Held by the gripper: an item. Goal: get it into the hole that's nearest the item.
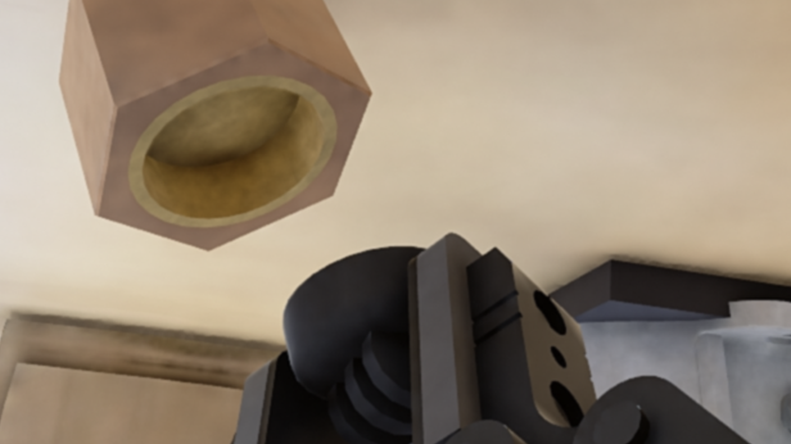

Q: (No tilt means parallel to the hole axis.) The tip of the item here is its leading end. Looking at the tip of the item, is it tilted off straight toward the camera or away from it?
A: Away
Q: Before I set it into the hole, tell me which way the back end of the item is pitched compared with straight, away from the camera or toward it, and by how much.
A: Toward the camera by 1.6°
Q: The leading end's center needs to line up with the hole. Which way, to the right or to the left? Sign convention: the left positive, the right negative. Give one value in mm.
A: 10.7
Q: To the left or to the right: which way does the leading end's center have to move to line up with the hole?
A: left
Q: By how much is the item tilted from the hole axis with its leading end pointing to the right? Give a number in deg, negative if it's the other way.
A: 7.0
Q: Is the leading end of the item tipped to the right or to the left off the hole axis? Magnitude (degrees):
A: right, 7.0 degrees
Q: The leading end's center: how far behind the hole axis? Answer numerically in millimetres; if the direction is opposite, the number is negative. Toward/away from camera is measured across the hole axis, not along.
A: -0.3
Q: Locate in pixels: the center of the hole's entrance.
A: (235,156)
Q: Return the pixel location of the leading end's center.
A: (372,300)
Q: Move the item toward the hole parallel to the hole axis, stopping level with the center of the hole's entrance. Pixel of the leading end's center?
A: (295,129)
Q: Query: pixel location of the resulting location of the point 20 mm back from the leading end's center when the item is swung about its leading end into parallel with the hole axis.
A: (425,419)
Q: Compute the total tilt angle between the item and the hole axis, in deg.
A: 7.2 degrees
